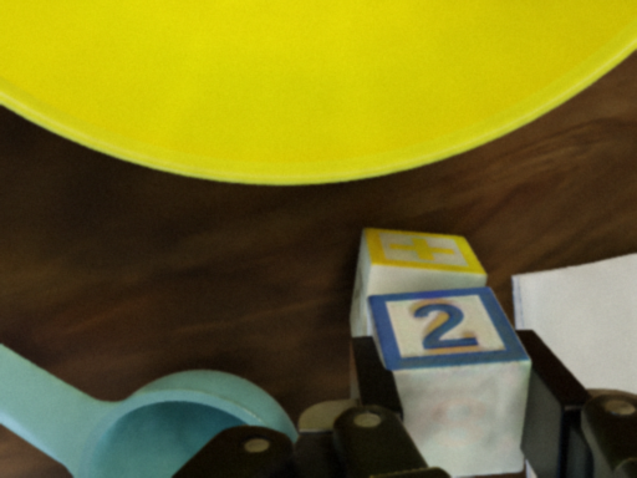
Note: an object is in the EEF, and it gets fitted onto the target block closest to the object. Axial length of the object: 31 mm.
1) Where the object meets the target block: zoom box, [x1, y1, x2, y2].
[280, 170, 570, 460]
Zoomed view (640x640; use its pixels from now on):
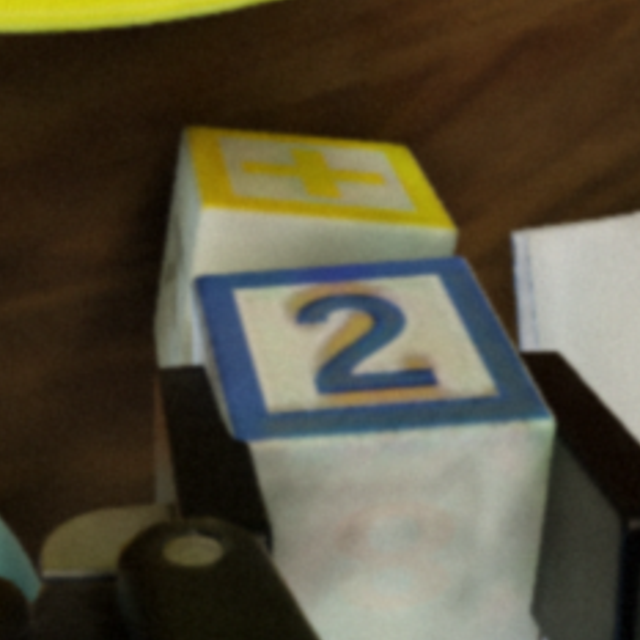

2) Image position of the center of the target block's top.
(309, 335)

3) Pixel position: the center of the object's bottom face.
(327, 378)

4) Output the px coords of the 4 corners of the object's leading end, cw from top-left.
(188, 272), (465, 248), (455, 475), (198, 498)

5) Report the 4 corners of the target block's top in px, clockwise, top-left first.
(197, 204), (461, 228), (414, 458), (164, 438)

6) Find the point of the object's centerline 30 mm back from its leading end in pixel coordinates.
(387, 558)

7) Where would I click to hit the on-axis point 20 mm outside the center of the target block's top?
(339, 425)

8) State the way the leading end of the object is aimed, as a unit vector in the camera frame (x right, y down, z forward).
[-0.05, -0.44, 0.90]

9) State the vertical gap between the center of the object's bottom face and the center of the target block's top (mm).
6 mm

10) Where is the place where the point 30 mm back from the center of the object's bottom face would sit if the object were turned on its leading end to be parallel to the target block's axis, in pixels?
(379, 533)

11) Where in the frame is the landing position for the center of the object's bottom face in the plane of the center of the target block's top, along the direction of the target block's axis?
(318, 351)

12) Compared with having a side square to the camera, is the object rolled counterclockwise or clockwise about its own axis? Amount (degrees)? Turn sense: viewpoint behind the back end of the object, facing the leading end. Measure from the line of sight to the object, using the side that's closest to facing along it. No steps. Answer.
clockwise, 15.1 degrees

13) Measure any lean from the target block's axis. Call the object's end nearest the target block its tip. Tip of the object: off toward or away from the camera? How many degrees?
Toward, 5.9°

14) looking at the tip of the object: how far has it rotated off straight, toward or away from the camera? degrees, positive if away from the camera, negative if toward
-5.9°

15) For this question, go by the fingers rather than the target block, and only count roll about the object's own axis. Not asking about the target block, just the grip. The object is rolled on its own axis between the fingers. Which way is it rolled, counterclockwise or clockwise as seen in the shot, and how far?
Counterclockwise, 2.8°

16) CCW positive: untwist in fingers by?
-2.8°

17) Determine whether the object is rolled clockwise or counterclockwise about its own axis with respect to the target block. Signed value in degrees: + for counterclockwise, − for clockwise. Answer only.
+10.1

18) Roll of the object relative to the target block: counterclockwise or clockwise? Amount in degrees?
counterclockwise, 10.1 degrees

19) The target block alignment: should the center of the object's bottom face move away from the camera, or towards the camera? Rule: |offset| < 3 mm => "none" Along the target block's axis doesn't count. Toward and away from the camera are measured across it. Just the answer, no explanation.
none

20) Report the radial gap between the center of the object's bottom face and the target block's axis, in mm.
2 mm
